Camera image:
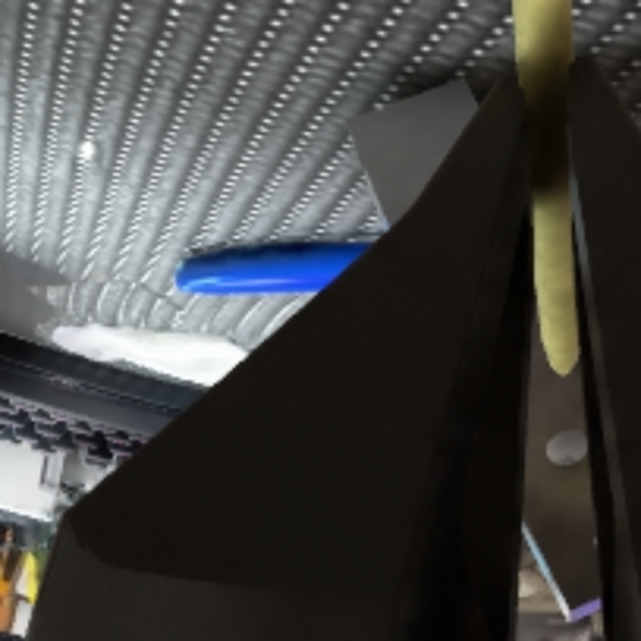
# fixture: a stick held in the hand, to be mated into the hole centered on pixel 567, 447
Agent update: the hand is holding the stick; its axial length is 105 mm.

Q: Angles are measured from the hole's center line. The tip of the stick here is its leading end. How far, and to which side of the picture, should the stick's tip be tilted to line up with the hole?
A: 2° to the left

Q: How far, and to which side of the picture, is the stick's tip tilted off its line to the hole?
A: 2° to the right

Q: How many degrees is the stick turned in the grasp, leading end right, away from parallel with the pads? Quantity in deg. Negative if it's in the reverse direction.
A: 0

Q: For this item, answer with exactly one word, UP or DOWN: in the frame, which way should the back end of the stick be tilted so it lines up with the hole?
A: DOWN

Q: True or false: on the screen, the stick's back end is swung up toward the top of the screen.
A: True

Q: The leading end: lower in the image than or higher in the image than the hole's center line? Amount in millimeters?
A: higher, 7.5 mm

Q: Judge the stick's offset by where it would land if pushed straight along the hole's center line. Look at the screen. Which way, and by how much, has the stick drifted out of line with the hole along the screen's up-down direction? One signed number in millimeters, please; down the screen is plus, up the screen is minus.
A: -7.5 mm

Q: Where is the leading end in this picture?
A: (564, 372)

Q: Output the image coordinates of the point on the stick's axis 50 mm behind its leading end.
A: (549, 137)

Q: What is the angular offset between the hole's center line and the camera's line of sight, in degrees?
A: 12 deg

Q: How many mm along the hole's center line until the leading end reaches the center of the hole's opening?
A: Unclear when looking along the axis: about 5 to 23 mm. A side view would settle it.

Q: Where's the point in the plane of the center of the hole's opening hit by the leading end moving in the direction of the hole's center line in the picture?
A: (564, 405)
